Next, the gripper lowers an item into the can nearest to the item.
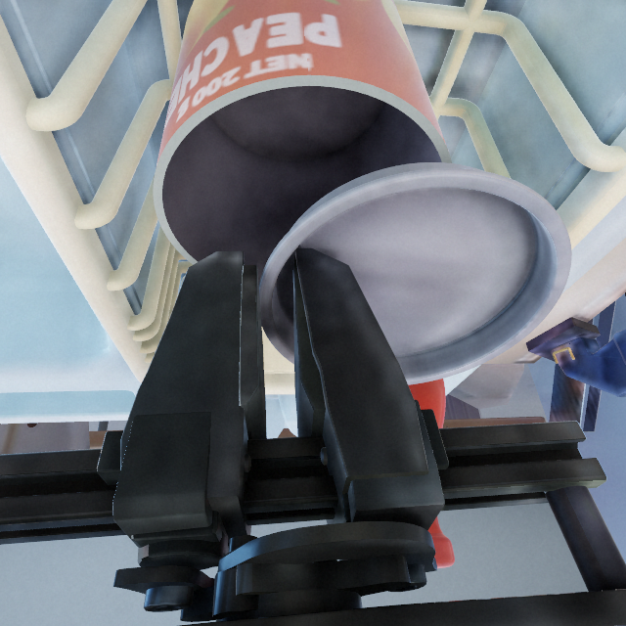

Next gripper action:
Tilt the item's back end 10° further from the camera, pivoting on its leading end. Move the item 19 mm to the left and 14 mm nearer to the camera. Then slide it straight in.
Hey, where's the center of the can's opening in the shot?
(305, 217)
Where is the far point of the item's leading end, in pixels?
(405, 352)
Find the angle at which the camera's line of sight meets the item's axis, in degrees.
47°
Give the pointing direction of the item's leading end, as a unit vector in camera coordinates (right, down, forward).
[-0.05, -0.76, 0.65]
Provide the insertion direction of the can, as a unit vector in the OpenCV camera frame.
[-0.07, -0.86, 0.51]
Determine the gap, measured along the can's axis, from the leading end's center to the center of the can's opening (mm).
11 mm
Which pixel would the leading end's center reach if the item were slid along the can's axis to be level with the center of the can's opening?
(394, 243)
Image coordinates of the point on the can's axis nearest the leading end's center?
(308, 256)
